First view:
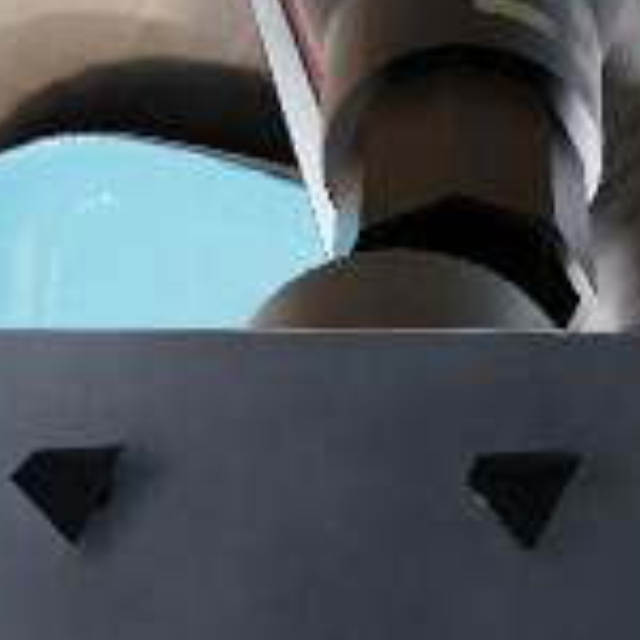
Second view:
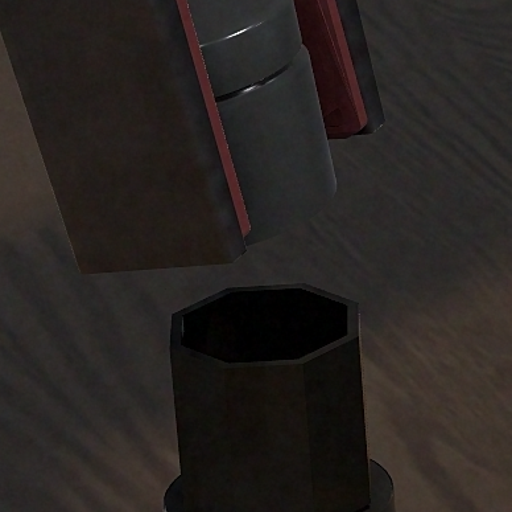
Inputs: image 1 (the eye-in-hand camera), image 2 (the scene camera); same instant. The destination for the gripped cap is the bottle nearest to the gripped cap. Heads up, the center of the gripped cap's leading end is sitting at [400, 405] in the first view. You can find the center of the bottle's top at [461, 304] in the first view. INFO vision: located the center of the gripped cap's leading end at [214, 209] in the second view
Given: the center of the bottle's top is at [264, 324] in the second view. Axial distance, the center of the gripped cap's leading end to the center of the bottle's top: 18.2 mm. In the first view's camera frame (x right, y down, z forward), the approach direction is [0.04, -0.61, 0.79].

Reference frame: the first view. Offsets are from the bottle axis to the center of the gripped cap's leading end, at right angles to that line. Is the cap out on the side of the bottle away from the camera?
No
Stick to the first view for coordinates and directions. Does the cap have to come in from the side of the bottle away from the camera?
No
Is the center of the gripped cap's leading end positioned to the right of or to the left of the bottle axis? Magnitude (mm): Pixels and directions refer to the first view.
5.5 mm left
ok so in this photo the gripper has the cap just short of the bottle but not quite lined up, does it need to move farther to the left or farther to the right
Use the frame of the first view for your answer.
farther to the right
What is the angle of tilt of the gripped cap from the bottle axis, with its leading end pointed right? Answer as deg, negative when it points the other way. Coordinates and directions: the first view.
1
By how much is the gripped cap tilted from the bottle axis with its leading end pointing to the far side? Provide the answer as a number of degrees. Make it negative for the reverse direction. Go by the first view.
8
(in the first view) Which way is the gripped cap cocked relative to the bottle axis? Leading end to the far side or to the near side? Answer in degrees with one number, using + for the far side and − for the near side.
8
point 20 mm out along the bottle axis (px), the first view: [462, 442]
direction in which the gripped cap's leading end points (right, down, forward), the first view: [0.05, -0.50, 0.87]
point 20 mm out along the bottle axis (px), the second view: [252, 180]
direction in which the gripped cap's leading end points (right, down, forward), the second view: [0.22, 0.90, 0.36]
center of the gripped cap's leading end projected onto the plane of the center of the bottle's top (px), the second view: [226, 339]
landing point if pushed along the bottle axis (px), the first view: [404, 282]
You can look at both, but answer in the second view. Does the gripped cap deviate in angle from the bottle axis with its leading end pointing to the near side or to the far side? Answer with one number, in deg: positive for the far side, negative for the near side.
-3
